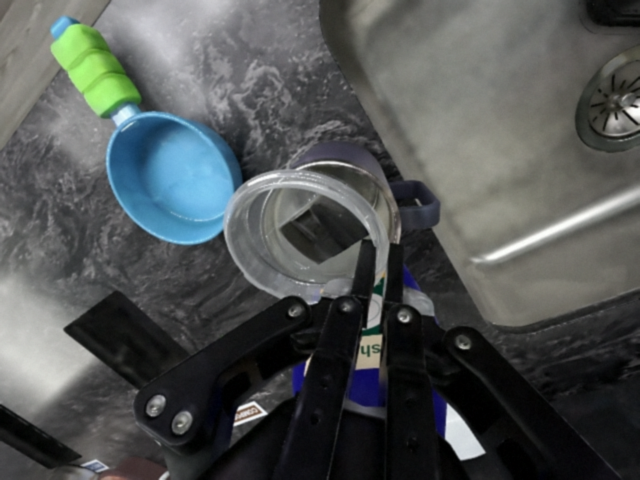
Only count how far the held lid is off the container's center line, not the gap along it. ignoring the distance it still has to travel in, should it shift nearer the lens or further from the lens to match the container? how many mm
further from the lens, 4.8 mm
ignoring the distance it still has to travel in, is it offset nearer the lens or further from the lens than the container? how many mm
nearer the lens, 4.8 mm
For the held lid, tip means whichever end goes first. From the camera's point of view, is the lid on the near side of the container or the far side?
The near side.
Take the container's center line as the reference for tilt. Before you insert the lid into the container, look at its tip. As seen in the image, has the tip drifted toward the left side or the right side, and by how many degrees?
The right side, 2 degrees
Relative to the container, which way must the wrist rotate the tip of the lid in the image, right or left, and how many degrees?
Left, 2 degrees
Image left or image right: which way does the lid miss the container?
Image left
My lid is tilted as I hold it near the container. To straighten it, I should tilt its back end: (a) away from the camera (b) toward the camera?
b
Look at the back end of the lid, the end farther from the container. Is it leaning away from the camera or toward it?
Away
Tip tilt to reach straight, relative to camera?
13° away from the camera.
